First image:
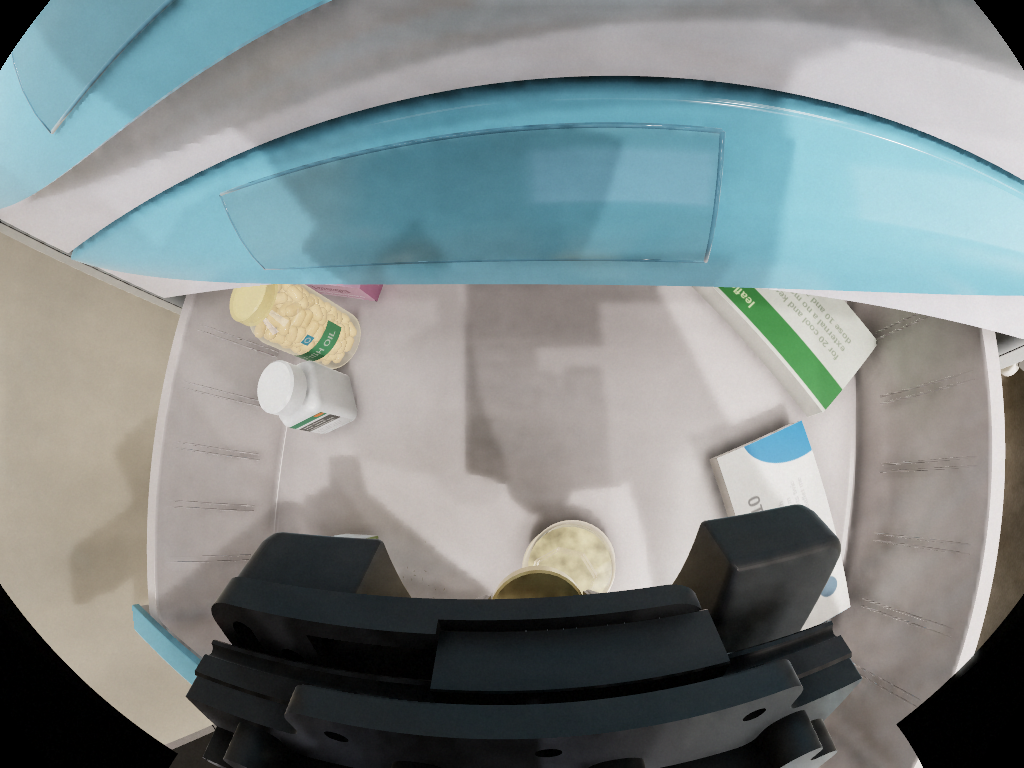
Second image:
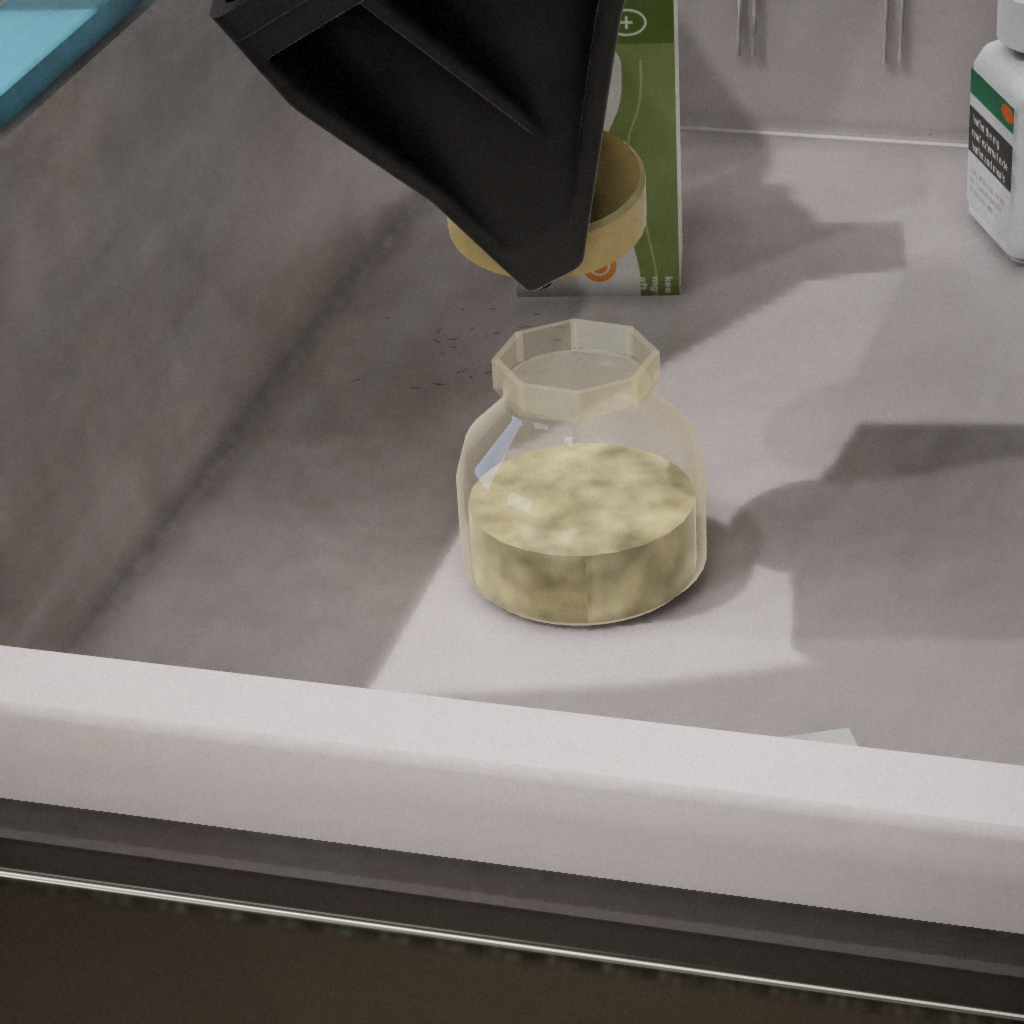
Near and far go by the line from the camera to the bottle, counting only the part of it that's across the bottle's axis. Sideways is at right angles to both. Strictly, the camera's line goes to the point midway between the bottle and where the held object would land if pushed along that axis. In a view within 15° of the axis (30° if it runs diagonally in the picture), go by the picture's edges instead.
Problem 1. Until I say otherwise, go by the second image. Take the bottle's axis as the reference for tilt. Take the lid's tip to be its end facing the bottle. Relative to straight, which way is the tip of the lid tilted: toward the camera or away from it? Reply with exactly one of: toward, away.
away
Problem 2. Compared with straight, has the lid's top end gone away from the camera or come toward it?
Toward
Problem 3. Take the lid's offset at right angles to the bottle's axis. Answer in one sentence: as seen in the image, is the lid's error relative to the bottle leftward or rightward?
Its error is leftward.
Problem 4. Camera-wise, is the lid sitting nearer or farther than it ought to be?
farther
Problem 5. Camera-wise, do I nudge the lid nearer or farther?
nearer
